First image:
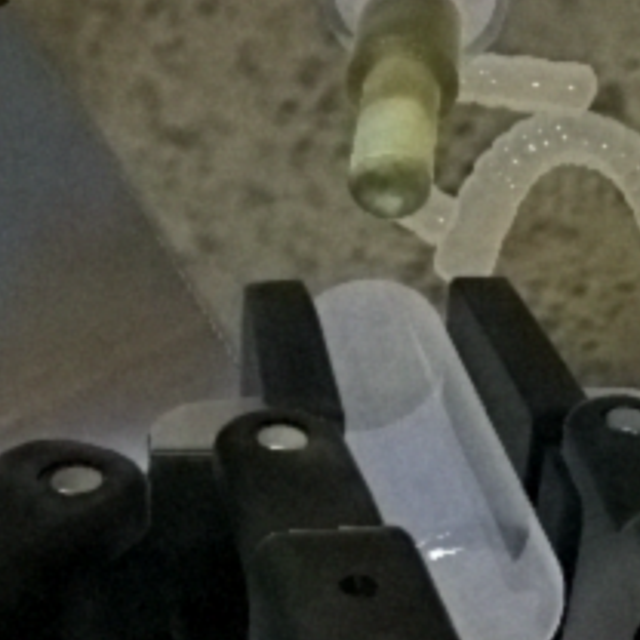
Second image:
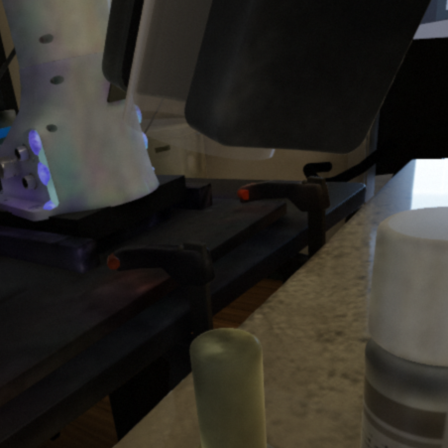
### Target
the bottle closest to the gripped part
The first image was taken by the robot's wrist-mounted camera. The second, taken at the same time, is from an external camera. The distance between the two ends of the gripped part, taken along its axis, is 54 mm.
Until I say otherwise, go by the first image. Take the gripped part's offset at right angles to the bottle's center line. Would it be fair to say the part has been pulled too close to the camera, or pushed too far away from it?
pushed
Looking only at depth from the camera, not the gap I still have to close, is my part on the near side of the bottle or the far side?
It's on the far side.
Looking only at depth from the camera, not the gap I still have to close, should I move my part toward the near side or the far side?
Toward the near side.
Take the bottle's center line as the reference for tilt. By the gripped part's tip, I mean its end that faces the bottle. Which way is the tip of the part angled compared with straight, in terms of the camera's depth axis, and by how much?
Away from the camera, 17°
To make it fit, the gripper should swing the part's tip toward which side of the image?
Right
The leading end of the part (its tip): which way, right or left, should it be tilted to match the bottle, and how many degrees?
Right, 14°
